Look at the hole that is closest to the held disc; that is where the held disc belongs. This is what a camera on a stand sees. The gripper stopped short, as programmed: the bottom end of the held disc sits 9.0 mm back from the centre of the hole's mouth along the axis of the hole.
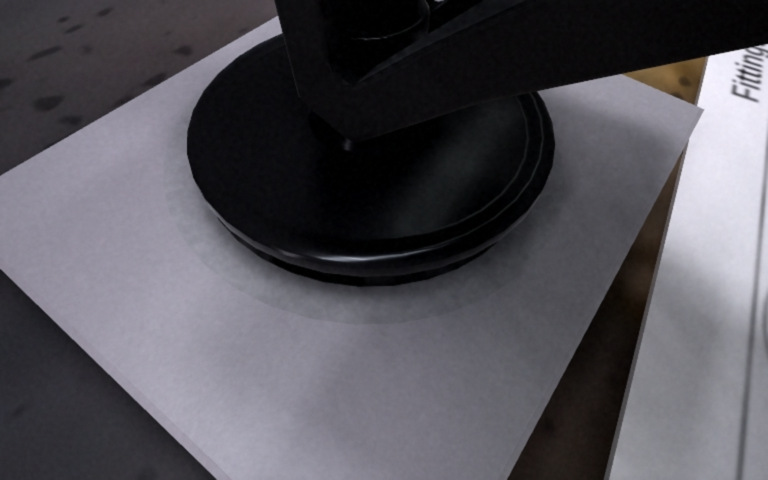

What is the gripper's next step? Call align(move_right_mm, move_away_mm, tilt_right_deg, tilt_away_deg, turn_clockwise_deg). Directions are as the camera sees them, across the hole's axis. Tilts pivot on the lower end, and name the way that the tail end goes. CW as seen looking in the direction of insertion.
align(-0.8, 4.0, 2, 0, 0)

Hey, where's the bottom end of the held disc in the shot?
[372, 127]

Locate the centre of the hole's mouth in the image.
[368, 144]

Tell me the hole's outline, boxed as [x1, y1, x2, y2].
[200, 49, 528, 286]

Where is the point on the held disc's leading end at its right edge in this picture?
[547, 130]

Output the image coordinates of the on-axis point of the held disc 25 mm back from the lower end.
[371, 15]

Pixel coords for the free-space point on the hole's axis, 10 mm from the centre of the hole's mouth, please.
[369, 111]

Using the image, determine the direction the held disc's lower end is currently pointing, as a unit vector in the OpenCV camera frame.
[-0.02, 0.58, 0.81]

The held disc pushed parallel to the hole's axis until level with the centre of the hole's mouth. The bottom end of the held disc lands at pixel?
[371, 157]

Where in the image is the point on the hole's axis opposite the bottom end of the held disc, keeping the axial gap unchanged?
[369, 115]
